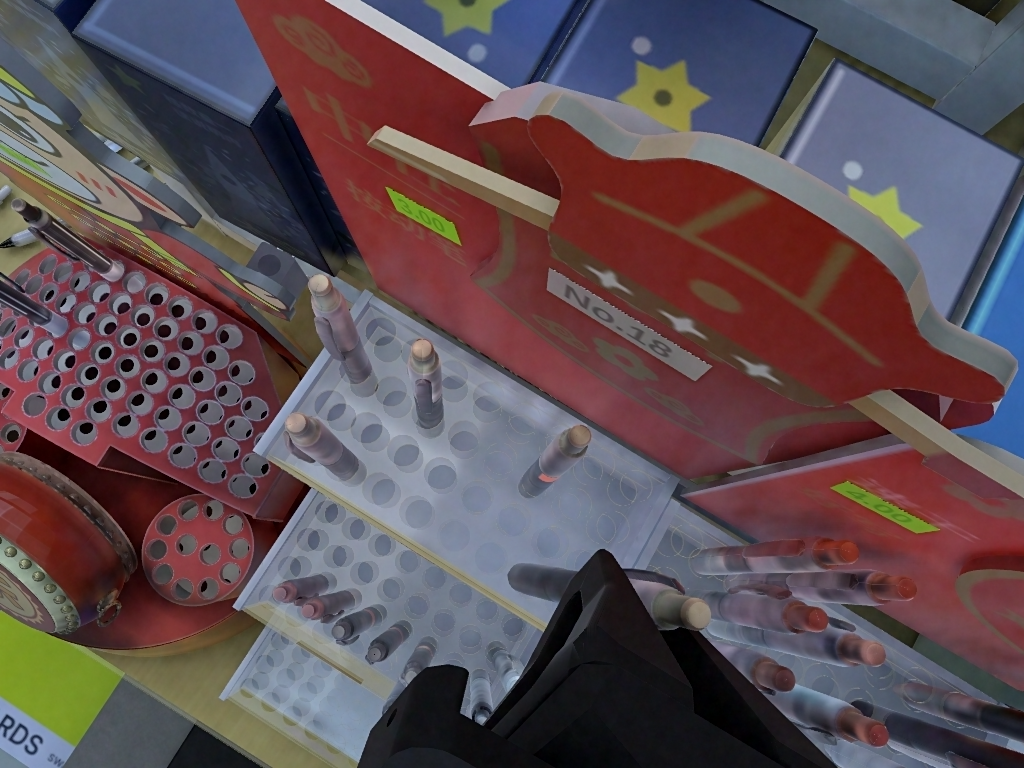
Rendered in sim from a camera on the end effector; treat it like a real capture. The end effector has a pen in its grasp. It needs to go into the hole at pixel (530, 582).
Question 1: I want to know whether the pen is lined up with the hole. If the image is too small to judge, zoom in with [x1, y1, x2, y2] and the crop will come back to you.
[440, 510, 570, 640]
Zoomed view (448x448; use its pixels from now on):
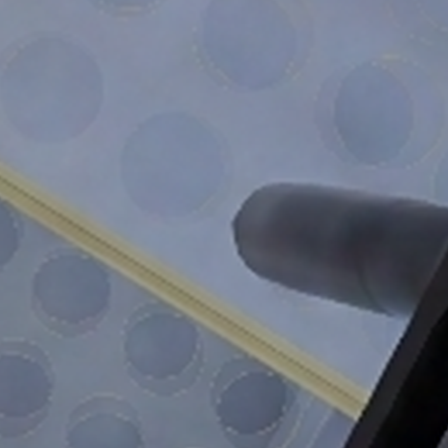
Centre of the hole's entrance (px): (310, 250)
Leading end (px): (247, 225)
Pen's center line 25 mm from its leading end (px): (310, 238)
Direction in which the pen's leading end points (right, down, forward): [-0.26, 0.19, 0.95]
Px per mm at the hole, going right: 9.0
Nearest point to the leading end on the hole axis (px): (311, 251)
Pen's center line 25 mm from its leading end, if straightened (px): (258, 238)
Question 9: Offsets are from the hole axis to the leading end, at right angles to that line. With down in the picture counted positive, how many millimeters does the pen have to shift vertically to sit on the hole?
2.9 mm
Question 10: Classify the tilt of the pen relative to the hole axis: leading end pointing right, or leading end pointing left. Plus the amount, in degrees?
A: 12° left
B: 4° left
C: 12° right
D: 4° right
A
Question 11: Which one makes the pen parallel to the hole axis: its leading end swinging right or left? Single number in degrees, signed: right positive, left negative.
12
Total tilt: 12°
